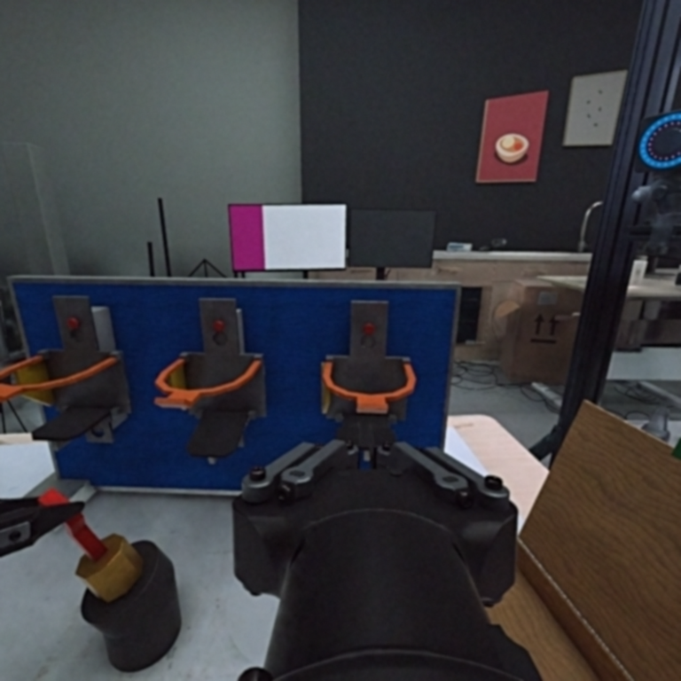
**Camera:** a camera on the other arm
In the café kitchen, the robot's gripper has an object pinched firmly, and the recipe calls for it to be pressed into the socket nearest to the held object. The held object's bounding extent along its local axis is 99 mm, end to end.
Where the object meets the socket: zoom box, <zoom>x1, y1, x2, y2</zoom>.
<zoom>0, 430, 210, 640</zoom>
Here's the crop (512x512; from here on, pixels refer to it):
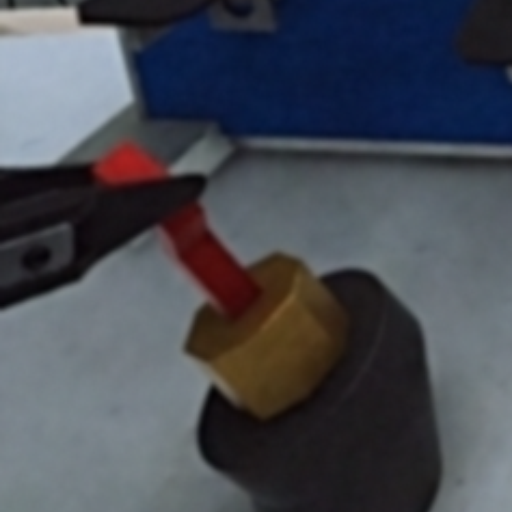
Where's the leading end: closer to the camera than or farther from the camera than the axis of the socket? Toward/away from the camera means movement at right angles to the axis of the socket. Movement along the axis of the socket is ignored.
Closer
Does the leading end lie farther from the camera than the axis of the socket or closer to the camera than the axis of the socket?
Closer
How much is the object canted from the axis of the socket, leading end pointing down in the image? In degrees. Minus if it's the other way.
4
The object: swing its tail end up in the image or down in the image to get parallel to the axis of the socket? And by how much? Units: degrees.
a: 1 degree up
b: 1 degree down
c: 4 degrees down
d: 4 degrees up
c
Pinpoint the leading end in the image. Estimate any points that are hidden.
(296, 361)
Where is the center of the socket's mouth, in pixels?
(294, 359)
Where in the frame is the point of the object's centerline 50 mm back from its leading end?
(208, 264)
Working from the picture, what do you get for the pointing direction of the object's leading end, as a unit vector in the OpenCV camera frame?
[0.27, 0.86, 0.42]
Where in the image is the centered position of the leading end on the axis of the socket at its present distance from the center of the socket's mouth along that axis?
(290, 357)
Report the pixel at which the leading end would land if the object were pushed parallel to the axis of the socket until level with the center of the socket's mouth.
(299, 364)
